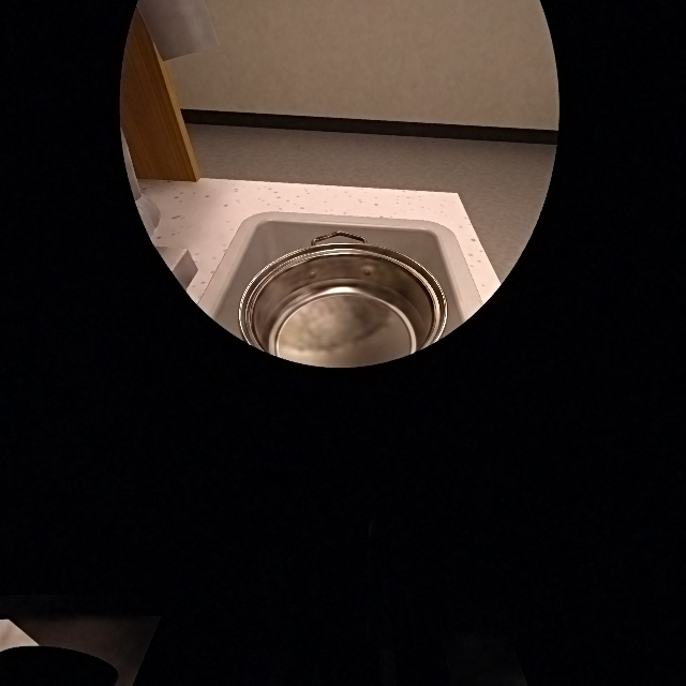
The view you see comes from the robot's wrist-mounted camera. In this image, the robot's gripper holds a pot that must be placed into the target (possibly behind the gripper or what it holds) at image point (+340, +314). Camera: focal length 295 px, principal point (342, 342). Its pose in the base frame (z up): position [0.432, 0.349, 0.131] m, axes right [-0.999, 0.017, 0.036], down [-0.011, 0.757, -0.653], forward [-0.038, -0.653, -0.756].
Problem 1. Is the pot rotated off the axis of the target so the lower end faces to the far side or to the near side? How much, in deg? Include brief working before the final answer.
If it were straight, the pot would be seen about 42° from end-on
It's seen about 41° from end-on
Its back end leans 42 - 41 = 1° to the near side, so its lower end points to the far side
=> far side, 1°

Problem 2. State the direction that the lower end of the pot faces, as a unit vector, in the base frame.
[-0.06, 0.00, -1.00]

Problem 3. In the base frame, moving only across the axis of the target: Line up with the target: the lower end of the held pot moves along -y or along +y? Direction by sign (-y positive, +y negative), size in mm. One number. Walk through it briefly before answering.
Move right ≈ -2.5 mm, along [-1.00, 0.05, 0.00]
Move to the far side ≈ 23.6 mm, along [-0.05, -1.00, 0.00]
y: -2.5 × 0.05 + 23.6 × -1.0 = -23.7 mm
=> 23.7

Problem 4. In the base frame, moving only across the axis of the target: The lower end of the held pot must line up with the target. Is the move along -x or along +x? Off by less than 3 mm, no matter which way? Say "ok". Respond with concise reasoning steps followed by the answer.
Move right ≈ -2.5 mm, along [-1.00, 0.05, 0.00]
Move to the far side ≈ 23.6 mm, along [-0.05, -1.00, 0.00]
x: -2.5 × -1.0 + 23.6 × -0.05 = 1.3 mm
=> ok

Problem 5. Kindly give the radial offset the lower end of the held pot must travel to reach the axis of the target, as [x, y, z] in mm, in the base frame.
[1.3, -23.7, 0.0]

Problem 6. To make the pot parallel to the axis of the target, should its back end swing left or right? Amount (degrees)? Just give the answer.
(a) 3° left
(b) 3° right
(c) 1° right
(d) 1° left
b

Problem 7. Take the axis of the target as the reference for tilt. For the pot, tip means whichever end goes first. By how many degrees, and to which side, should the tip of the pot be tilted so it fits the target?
3° to the left

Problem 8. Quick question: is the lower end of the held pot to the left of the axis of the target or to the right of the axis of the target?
right

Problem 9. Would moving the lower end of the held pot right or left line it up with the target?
left

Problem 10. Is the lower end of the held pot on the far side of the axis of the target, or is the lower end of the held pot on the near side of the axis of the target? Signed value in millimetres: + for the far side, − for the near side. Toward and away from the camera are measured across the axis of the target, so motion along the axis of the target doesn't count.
-23.6

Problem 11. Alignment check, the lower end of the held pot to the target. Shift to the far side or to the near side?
far side

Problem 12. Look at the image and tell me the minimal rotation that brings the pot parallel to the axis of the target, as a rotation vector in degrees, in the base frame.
[0, -3, 0]
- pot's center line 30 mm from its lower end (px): (342, 298)
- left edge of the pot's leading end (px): (271, 338)
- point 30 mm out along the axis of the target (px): (342, 275)
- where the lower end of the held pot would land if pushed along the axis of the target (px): (343, 343)
